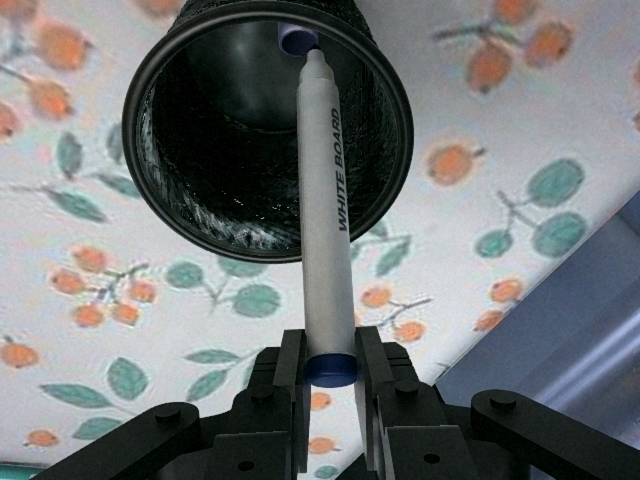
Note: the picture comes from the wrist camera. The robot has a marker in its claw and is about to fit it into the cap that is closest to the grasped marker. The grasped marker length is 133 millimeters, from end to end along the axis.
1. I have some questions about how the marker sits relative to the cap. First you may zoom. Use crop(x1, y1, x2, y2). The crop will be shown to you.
crop(260, 0, 410, 150)
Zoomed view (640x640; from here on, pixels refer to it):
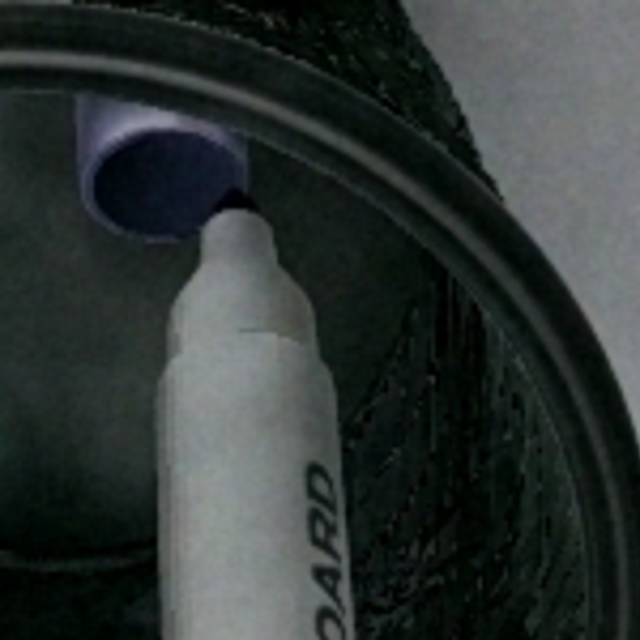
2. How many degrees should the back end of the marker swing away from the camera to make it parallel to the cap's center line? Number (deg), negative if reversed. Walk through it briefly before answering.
Leading end at [234, 193]
30 mm back along its center line: [247, 431]
If it were straight, that would be at [256, 474]
The difference has a component of 37.9 px towards the camera
At about 6.66 px/mm, that's 37.9 / 6.66 = 5.7 mm
Its back end leans asin(5.7 / 30) = 11° that way, so its leading end points away from the camera
Answer: 11
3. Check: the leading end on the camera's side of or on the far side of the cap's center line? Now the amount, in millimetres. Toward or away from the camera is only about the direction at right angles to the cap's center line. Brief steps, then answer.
Leading end at [234, 193], cap at [165, 187]
Gap along the axis ≈ 3.8 mm
Pushed straight in, it lands at [231, 160]
Its miss has a component of 21.8 px towards the camera
Scale that way ≈ 7.42 px/mm
Offset = 21.8 / 7.42 = 2.9 mm
Answer: camera's side, 2.9 mm
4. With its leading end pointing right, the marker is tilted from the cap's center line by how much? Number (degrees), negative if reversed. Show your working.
Leading end at [234, 193]
30 mm back along its center line: [247, 431]
If it were straight, that would be at [256, 474]
The difference has a component of 7.5 px left
At about 11.62 px/mm, that's 7.5 / 11.62 = 0.6 mm
Its back end leans asin(0.6 / 30) = 1° that way, so its leading end points right
Answer: 1
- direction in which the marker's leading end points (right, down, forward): [-0.04, -0.86, 0.51]
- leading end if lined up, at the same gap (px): [167, 220]
